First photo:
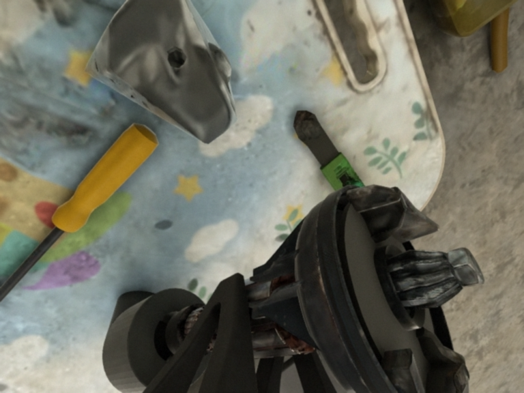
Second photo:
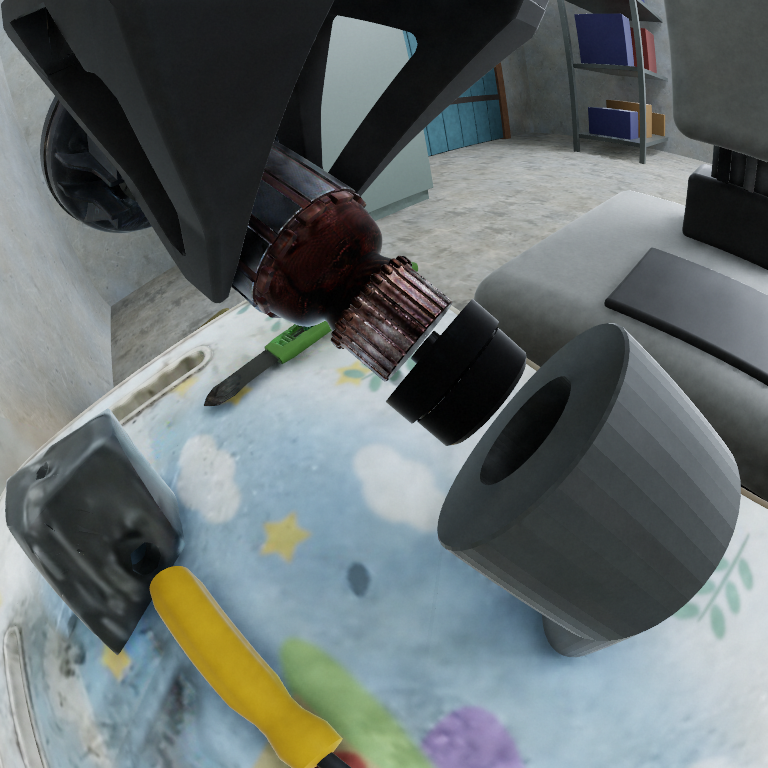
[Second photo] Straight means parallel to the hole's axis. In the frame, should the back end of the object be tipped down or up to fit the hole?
down
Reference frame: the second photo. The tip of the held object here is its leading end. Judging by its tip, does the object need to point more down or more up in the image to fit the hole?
up
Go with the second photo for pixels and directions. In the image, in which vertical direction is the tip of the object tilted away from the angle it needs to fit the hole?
Down
